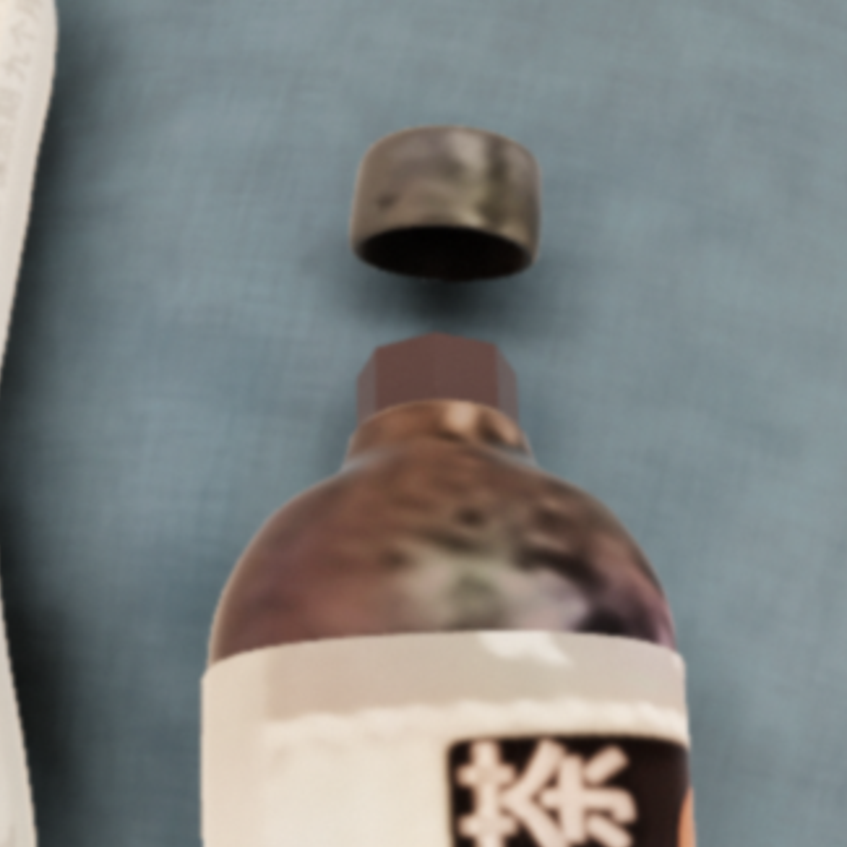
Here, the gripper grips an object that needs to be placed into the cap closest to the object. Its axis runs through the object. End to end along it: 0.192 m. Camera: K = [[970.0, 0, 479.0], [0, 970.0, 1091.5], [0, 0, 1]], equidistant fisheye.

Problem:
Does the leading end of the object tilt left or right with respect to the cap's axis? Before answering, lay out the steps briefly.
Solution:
Leading end at (436, 374)
50 mm back along its center line: (445, 682)
If it were straight, that would be at (413, 693)
The difference has a component of 29.1 px right
At about 7.05 px/mm, that's 29.1 / 7.05 = 4.1 mm
Its rear end leans asin(4.1 / 50) = 5° that way, so its leading end points left
So: Left

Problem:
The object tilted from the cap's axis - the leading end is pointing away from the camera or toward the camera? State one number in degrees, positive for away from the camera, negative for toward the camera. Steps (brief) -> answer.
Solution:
If it were straight, the object would be seen about 75° from end-on
It's seen about 56° from end-on
Its rear end leans 75 - 56 = 19° toward the camera, so its leading end points away from the camera
So: 19
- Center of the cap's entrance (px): (443, 254)
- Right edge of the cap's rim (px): (526, 261)
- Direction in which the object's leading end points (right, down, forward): [-0.03, -0.99, -0.15]
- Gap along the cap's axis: 20.8 mm
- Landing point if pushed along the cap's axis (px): (447, 253)
